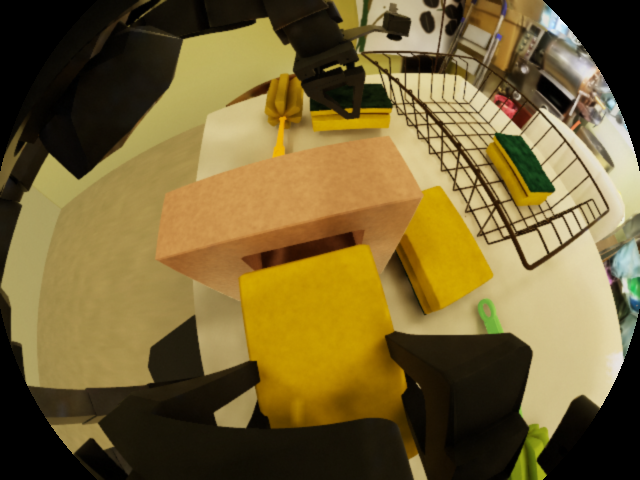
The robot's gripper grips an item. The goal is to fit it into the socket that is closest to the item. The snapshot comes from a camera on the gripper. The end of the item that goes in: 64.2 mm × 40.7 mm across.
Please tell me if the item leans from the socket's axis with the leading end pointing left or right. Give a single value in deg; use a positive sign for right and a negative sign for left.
0.2
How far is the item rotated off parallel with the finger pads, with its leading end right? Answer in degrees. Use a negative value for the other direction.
0.3
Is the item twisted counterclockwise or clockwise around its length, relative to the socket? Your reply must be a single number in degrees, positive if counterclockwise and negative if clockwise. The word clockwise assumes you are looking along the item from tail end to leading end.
5.3
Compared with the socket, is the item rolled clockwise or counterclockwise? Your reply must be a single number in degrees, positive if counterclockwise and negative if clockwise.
5.3
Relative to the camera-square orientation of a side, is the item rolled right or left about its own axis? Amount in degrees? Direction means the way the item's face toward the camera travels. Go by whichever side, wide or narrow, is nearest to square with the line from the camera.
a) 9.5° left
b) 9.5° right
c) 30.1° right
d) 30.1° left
a
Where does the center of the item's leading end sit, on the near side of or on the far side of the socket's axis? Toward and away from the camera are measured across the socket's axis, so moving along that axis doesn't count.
near side
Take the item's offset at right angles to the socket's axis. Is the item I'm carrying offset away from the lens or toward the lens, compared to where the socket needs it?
It's offset toward the lens.
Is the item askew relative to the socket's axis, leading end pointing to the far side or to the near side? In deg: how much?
1.1° to the near side
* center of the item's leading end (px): (308, 269)
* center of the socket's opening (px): (306, 257)
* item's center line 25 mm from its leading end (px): (318, 315)
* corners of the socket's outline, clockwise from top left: (239, 257), (365, 228), (359, 257), (264, 279)
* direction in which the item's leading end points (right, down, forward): [-0.21, -0.89, 0.41]
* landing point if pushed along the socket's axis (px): (305, 254)
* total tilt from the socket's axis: 1.1°
